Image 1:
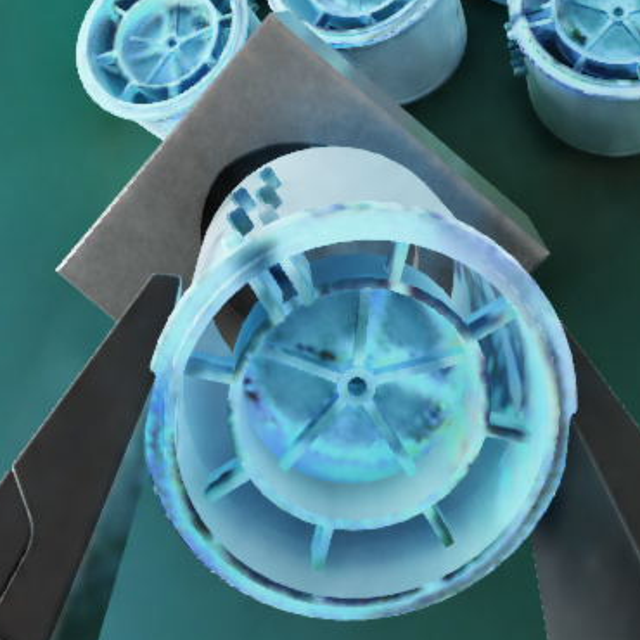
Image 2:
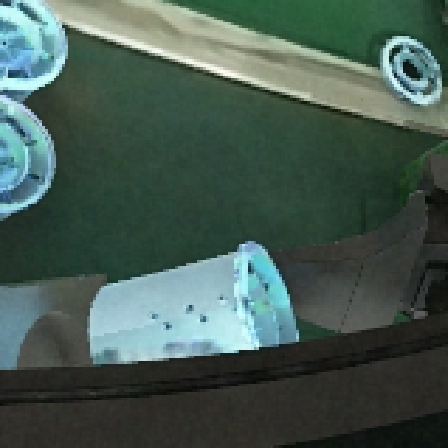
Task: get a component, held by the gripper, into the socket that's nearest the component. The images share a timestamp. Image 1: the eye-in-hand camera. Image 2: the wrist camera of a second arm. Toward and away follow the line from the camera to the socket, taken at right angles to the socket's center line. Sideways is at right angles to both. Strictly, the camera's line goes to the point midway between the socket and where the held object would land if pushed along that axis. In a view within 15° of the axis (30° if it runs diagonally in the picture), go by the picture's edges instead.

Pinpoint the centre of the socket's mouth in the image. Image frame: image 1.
(299, 258)

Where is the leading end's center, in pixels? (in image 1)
(331, 275)

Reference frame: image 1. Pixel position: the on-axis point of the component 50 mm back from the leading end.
(361, 404)

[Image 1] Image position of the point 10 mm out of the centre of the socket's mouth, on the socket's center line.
(293, 273)

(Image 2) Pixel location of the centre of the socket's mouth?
(59, 379)

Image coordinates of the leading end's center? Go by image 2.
(123, 349)

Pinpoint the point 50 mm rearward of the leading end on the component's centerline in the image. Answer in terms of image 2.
(259, 318)

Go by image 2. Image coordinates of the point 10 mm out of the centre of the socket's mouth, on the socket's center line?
(84, 379)

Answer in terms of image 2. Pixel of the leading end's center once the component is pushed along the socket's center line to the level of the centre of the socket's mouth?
(62, 353)

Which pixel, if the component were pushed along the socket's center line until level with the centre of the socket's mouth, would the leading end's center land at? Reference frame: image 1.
(340, 236)

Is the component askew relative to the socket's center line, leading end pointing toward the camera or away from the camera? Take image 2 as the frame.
toward

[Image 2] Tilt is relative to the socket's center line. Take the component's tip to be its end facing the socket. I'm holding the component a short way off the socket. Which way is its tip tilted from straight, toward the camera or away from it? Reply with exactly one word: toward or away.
toward

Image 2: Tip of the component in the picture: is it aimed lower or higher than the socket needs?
lower

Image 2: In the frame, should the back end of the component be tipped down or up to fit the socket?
down

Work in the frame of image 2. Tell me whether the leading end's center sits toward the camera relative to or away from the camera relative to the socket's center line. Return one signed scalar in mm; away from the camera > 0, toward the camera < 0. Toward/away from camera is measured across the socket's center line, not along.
2.1

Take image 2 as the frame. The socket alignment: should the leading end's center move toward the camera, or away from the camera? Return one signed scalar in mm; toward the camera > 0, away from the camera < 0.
2.1

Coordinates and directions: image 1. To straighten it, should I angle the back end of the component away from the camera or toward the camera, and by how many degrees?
Away from the camera, 3 degrees

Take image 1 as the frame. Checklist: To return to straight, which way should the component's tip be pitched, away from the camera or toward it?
The tip should be pitched 3° toward the camera.

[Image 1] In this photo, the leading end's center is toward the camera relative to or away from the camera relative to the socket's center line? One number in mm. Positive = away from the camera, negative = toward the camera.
-7.7

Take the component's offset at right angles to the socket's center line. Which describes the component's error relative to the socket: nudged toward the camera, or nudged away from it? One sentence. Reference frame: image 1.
It's nudged toward the camera.

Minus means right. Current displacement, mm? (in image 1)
-7.4 mm

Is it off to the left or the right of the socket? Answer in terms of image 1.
right
